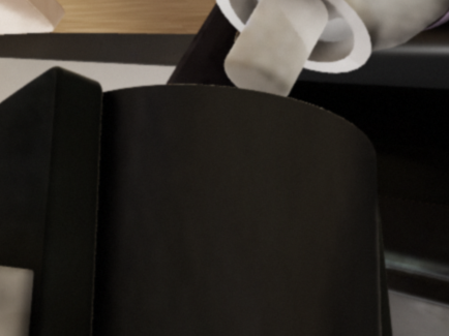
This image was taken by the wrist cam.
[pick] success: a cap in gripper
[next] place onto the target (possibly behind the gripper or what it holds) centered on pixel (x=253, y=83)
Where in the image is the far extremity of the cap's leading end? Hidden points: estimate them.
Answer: [182, 205]
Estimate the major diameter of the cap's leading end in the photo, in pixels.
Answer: 336 px
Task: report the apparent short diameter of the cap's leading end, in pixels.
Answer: 123 px
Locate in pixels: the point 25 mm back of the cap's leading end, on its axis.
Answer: [194, 321]
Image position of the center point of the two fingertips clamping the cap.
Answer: [191, 140]
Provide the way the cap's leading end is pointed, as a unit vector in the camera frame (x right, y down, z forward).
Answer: [0.08, -0.88, 0.48]
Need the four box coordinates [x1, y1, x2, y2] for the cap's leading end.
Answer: [40, 82, 376, 208]
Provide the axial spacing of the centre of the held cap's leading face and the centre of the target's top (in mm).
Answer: 16.2 mm
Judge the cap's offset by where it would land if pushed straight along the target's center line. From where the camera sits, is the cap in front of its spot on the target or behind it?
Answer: in front
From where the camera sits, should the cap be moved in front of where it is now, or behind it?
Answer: behind
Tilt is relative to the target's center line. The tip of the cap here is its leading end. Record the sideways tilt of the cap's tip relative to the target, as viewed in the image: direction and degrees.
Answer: Left, 23.9°
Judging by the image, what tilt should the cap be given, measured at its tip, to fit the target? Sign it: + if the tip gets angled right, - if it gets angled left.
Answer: 23.9°
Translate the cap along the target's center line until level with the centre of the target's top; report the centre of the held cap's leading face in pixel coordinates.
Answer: [253, 72]
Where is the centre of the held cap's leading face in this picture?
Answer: [206, 155]
